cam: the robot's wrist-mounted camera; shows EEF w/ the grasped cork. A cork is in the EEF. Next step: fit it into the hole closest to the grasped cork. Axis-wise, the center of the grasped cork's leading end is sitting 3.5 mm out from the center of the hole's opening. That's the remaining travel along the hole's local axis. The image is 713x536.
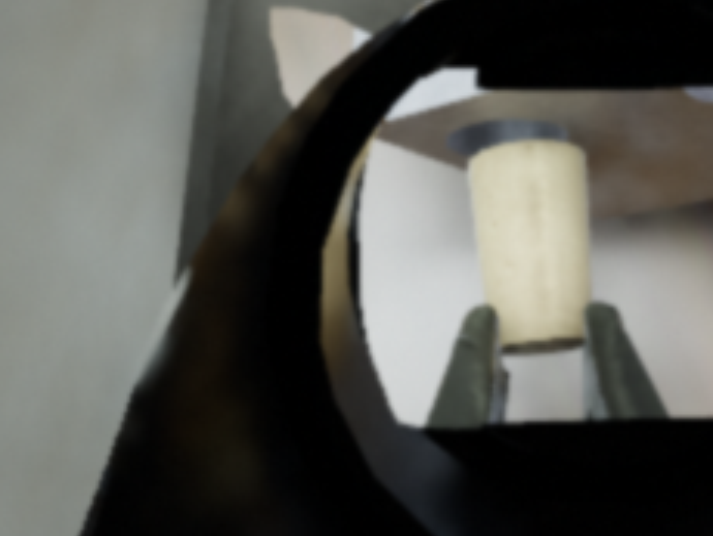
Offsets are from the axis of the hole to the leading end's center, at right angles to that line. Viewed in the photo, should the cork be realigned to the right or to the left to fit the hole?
Left
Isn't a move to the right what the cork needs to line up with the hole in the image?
No
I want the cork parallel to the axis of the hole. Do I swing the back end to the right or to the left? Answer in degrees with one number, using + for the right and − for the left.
-1
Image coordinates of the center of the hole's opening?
(506,140)
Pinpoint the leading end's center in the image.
(526,161)
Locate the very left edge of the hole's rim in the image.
(444,144)
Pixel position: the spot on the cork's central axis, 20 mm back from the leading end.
(536,278)
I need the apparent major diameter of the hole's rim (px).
123 px
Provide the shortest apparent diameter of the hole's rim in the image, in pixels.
39 px
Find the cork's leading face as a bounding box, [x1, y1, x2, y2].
[468, 138, 585, 181]
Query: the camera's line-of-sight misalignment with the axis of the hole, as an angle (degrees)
72°
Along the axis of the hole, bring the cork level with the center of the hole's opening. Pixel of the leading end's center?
(525,142)
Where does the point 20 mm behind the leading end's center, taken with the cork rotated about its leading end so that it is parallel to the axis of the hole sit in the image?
(534,280)
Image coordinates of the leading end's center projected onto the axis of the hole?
(507,159)
